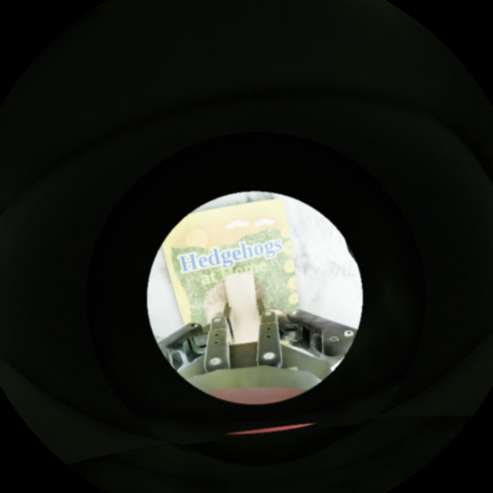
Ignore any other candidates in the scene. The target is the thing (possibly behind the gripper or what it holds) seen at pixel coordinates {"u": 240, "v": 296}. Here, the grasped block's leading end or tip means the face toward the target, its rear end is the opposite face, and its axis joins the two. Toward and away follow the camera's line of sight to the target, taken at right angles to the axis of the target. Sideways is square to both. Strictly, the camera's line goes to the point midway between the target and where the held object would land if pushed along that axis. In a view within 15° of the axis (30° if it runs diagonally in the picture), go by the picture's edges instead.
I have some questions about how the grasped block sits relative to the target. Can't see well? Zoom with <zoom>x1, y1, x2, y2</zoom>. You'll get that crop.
<zoom>70, 160, 370, 460</zoom>
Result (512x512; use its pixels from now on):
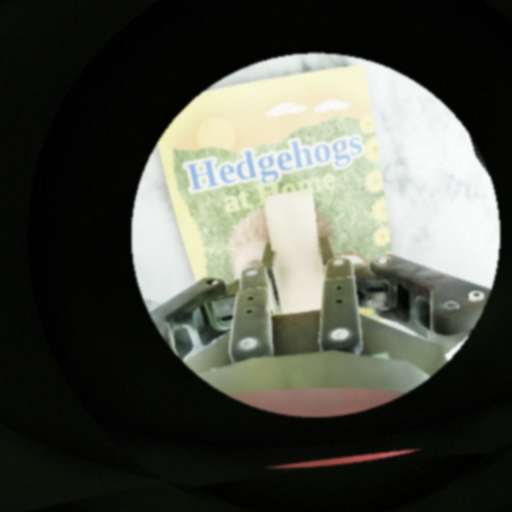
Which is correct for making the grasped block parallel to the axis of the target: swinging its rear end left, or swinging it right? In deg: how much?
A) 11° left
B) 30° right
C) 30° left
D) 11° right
D
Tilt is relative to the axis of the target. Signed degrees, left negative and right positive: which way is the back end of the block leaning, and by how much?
-11°
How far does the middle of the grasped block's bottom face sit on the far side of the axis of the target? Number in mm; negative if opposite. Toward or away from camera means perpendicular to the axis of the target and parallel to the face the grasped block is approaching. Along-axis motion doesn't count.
8
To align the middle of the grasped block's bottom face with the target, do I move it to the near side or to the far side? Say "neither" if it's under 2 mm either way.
near side
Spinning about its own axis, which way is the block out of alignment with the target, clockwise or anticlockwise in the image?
It's out clockwise.
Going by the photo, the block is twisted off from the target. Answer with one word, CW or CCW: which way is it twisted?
CW
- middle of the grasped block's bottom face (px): (298, 254)
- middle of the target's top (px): (290, 232)
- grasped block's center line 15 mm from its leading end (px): (298, 265)
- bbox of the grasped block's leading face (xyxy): [266, 188, 326, 310]
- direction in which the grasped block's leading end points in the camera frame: [-0.01, -0.09, 1.00]
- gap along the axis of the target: 15 mm
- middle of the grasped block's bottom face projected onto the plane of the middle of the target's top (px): (292, 244)
